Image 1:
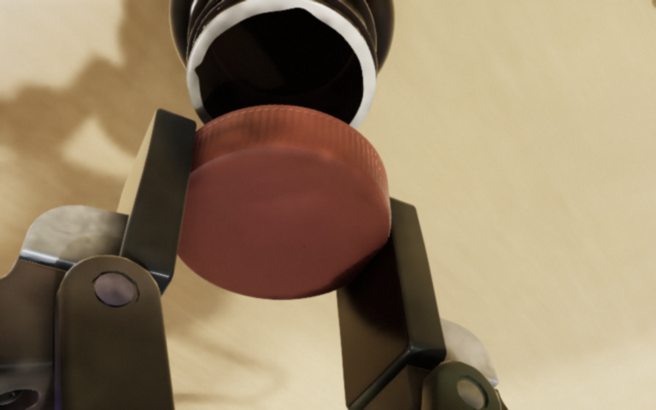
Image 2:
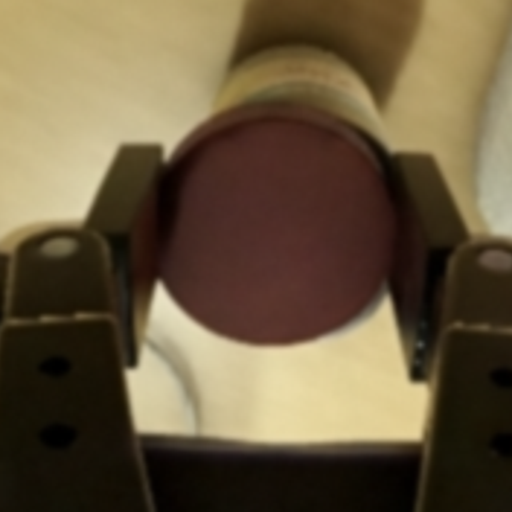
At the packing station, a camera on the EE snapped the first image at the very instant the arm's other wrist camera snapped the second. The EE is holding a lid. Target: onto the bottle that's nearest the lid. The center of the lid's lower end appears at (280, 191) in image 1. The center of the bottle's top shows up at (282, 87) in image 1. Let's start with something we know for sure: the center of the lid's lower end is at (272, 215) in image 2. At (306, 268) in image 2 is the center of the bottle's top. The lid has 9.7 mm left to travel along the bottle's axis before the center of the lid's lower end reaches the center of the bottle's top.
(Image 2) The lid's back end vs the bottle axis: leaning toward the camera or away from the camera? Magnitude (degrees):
toward, 3°

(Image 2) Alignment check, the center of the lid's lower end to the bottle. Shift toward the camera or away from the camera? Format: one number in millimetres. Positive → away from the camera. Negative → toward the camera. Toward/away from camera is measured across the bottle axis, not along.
+16

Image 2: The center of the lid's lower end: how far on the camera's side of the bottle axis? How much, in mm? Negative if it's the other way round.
+16

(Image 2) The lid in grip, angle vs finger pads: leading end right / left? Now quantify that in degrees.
left, 1°
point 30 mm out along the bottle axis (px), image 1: (279, 194)
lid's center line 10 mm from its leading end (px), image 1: (278, 229)
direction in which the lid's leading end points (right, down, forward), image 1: [-0.02, -0.70, 0.71]
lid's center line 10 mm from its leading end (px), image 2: (272, 239)
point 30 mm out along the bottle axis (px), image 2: (315, 358)
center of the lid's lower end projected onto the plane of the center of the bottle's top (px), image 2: (271, 193)
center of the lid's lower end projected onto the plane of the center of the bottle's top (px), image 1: (281, 160)

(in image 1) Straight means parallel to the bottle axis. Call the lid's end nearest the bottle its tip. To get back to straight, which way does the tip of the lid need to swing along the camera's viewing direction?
Away from the camera

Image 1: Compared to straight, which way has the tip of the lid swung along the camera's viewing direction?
Toward the camera
